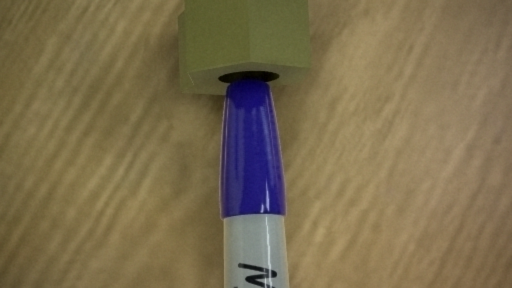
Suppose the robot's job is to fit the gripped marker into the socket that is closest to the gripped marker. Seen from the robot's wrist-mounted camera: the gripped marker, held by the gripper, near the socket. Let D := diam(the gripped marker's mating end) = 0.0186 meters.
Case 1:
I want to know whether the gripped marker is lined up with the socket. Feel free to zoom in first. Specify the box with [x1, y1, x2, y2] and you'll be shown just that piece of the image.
[70, 0, 310, 240]
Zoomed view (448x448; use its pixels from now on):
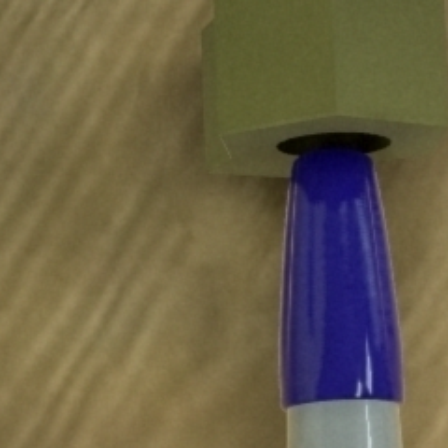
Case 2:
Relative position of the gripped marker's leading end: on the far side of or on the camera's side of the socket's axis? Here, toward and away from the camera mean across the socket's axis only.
Far side
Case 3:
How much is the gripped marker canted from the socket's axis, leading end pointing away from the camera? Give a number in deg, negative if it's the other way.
12.1
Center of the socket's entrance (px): x=333, y=145
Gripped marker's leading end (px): x=332, y=165
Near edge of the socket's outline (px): x=333, y=132
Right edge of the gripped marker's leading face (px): x=375, y=163
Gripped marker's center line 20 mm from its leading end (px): x=337, y=269
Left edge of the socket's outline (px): x=276, y=148
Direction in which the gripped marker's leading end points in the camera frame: [-0.04, -0.96, 0.28]
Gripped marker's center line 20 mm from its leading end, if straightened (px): x=337, y=273
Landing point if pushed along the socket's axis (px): x=332, y=150
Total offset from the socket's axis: 4 mm
